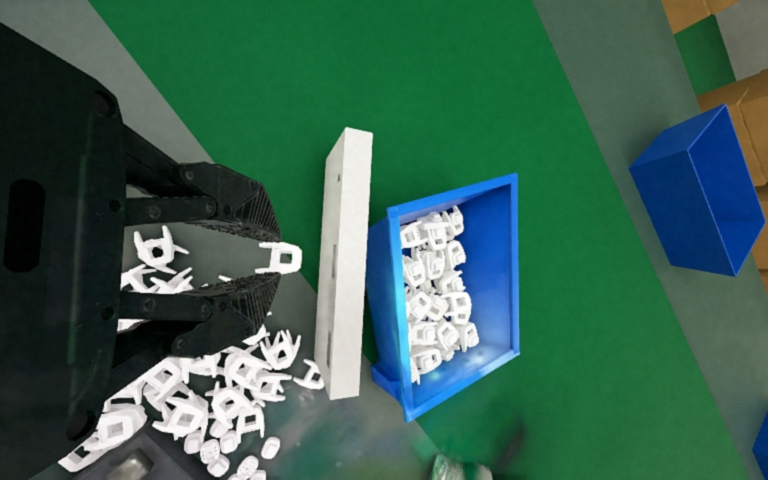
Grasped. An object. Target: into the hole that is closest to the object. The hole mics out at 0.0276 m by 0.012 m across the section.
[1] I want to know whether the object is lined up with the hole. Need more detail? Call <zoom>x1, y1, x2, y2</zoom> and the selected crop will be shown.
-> <zoom>240, 170, 390, 320</zoom>
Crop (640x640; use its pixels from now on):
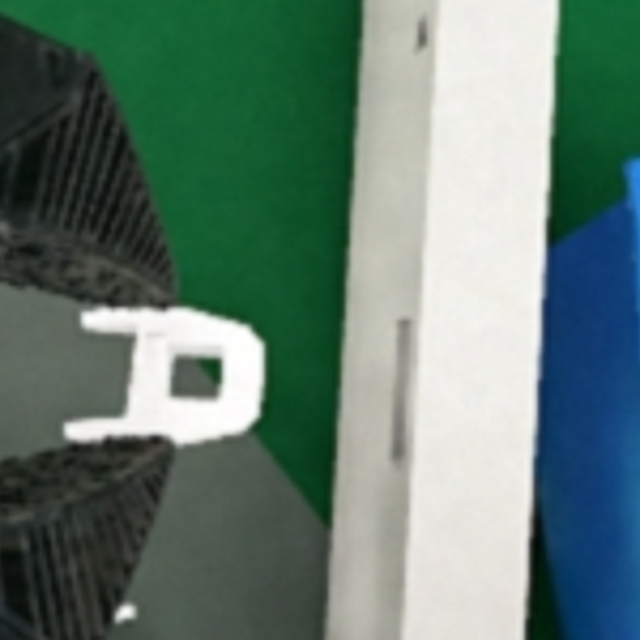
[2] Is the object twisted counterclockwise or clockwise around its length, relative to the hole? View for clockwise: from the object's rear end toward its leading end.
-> counterclockwise
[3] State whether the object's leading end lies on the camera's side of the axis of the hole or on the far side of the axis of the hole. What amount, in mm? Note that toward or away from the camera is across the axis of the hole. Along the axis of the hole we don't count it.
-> Unclear from this view: probably between 16 mm to the camera's side and 1 mm to the far side. I'd look again from closer, or from another side.
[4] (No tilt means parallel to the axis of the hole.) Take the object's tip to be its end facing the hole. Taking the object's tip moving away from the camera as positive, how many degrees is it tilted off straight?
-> -13°
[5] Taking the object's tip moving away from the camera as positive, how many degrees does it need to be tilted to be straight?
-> 13°
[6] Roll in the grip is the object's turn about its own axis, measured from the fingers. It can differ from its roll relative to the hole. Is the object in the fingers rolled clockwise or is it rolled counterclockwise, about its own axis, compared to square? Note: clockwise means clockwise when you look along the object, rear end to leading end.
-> counterclockwise
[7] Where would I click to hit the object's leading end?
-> (260, 379)
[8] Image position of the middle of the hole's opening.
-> (400, 393)
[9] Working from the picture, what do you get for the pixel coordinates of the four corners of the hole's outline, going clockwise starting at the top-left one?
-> (398, 319), (411, 318), (402, 471), (389, 464)
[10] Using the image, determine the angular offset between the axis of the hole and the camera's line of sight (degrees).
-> 78°
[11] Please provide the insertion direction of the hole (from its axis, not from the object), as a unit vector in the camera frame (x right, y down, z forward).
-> [0.93, 0.06, 0.37]
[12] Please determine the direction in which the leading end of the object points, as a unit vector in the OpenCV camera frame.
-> [0.99, 0.05, 0.15]
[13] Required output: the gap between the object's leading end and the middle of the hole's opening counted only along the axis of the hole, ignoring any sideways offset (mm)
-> 26 mm
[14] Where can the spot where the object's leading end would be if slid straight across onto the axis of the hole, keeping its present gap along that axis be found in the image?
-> (253, 388)
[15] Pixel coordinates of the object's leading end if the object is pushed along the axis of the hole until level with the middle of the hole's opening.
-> (413, 385)
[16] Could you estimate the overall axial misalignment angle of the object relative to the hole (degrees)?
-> 13°
